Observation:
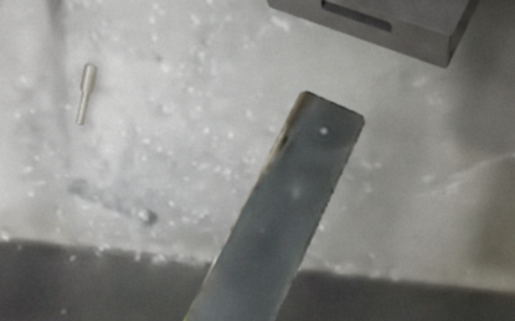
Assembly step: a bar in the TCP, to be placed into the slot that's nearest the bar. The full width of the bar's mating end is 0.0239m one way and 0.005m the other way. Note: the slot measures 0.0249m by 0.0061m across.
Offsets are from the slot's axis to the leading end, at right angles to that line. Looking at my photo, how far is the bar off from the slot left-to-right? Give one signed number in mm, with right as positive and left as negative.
+6.2 mm
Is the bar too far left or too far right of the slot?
right
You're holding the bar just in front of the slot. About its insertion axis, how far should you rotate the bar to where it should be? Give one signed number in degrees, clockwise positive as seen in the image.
-7°
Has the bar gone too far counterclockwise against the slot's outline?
No
